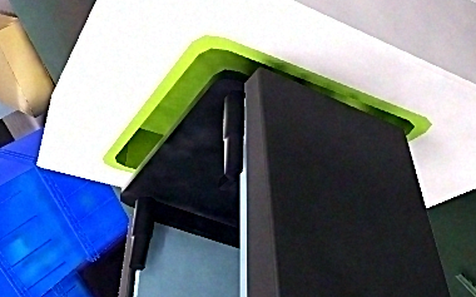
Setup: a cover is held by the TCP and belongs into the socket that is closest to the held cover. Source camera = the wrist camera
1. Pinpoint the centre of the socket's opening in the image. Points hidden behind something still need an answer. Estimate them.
[252, 146]
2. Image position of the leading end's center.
[252, 171]
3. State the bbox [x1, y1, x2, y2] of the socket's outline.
[110, 42, 423, 207]
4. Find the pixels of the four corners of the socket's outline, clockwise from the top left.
[208, 42], [423, 125], [279, 207], [110, 162]
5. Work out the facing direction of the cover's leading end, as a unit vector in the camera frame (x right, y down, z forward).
[0.03, -0.83, 0.56]
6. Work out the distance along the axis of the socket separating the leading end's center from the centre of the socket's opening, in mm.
5.7
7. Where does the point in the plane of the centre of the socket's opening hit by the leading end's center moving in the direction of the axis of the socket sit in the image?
[253, 145]
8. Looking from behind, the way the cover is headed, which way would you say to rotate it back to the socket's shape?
Counterclockwise.
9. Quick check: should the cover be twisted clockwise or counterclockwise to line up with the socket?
counterclockwise
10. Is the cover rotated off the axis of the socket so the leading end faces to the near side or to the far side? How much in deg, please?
10° to the far side
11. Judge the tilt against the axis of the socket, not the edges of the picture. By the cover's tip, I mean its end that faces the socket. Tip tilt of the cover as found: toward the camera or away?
As found, the tip is tilted 10° away from the camera.
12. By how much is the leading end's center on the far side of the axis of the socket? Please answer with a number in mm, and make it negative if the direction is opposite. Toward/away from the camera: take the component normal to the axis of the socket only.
-0.1
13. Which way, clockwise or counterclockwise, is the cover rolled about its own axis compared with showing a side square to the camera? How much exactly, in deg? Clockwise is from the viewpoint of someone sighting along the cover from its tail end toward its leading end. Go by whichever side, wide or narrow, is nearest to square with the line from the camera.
32° clockwise
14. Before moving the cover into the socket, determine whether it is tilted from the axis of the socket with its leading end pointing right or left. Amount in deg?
1° left
